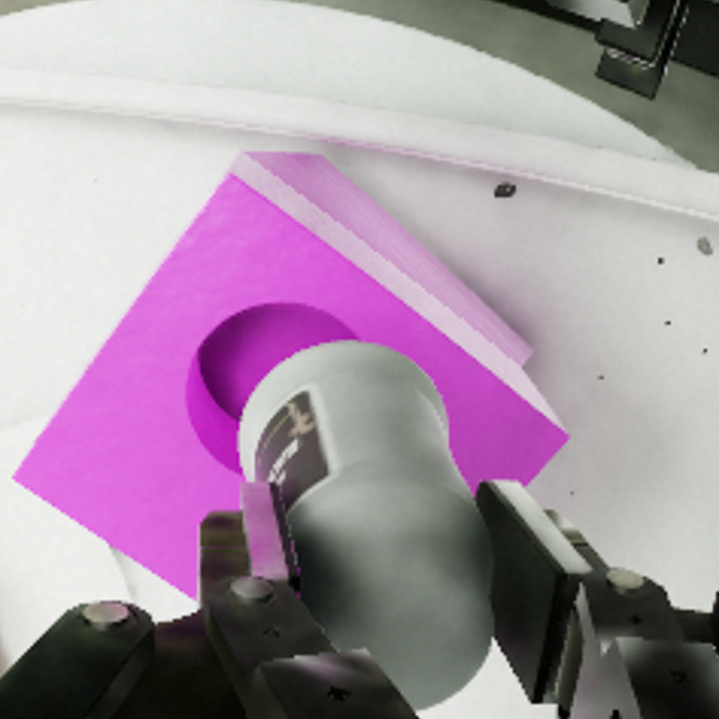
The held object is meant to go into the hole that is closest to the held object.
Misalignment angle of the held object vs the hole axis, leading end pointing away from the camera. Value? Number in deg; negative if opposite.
-7
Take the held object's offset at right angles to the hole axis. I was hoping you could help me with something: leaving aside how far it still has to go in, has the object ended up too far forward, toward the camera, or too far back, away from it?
forward
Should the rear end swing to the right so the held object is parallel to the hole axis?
no
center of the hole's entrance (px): (282, 396)
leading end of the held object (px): (343, 436)
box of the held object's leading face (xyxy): [238, 338, 445, 524]
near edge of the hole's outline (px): (274, 302)
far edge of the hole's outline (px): (288, 484)
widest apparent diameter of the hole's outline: 193 px
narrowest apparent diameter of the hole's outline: 181 px
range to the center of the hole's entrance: 23.9 cm
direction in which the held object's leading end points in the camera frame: [-0.01, -0.50, 0.87]
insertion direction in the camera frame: [0.08, -0.40, 0.91]
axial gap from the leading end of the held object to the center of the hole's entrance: 34.7 mm
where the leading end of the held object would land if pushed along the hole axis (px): (335, 383)
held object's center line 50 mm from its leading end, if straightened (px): (358, 548)
